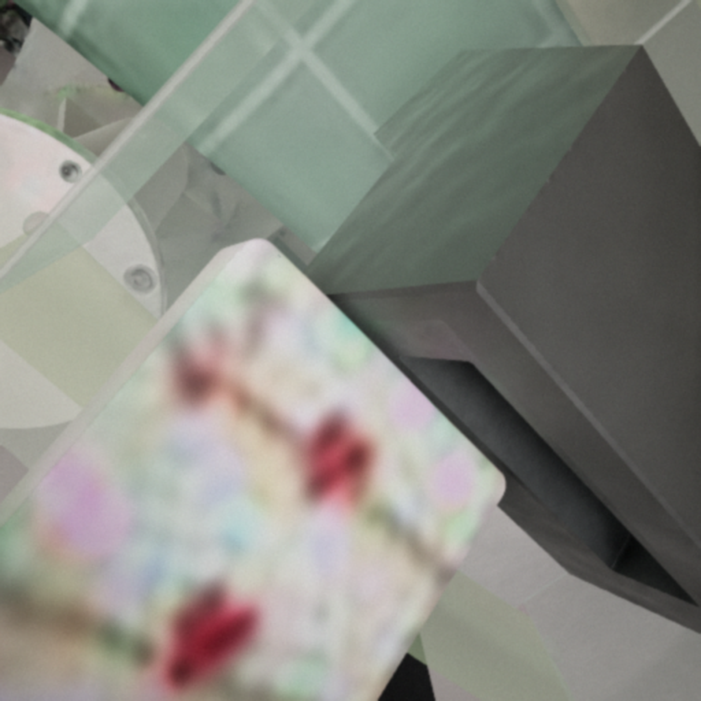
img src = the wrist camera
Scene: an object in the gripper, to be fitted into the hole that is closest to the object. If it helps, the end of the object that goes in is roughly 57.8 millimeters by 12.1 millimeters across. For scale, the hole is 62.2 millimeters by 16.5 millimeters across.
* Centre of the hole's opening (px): [556, 488]
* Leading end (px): [380, 365]
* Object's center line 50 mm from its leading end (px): [166, 661]
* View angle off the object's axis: 74.7 degrees

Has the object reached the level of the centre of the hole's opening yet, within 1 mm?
Yes
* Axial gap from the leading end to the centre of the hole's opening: 0.6 mm
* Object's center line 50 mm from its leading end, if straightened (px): [165, 664]
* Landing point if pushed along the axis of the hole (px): [382, 363]

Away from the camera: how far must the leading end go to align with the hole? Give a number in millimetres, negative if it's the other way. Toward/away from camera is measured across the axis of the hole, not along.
+6.0

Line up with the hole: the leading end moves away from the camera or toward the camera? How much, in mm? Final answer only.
Away, 6.0 mm

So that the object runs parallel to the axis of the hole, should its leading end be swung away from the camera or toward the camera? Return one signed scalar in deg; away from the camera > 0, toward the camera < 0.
+1.3

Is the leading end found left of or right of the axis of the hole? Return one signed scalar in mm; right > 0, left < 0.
-31.7

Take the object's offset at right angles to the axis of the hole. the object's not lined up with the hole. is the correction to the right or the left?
to the right
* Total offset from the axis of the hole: 32.2 mm
